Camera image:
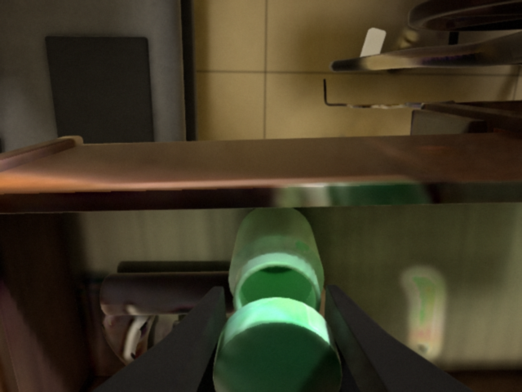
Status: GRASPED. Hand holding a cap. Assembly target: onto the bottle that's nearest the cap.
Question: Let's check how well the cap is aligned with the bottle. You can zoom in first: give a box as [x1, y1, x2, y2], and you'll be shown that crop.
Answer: [160, 192, 360, 392]
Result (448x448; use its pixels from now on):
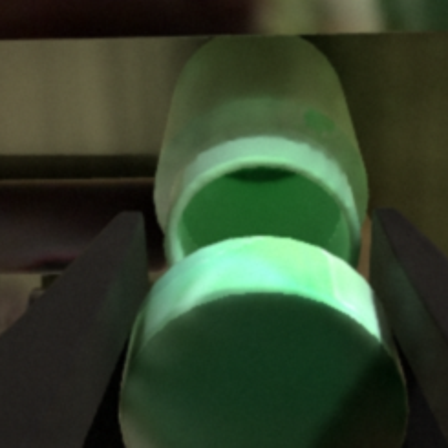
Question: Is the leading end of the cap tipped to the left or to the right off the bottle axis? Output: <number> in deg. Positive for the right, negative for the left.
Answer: -1
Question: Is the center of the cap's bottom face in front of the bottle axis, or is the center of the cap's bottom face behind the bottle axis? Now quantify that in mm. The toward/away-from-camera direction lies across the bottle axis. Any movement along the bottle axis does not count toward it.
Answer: behind, 5 mm
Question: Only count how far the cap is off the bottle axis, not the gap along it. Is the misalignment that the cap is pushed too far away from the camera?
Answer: Yes
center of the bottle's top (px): [262, 248]
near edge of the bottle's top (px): [260, 156]
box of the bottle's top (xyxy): [163, 157, 361, 333]
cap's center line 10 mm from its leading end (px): [263, 412]
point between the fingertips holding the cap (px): [258, 246]
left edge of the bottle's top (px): [162, 249]
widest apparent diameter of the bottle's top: 199 px
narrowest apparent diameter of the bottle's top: 175 px
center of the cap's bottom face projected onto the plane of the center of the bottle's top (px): [259, 284]
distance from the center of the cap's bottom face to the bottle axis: 5 mm
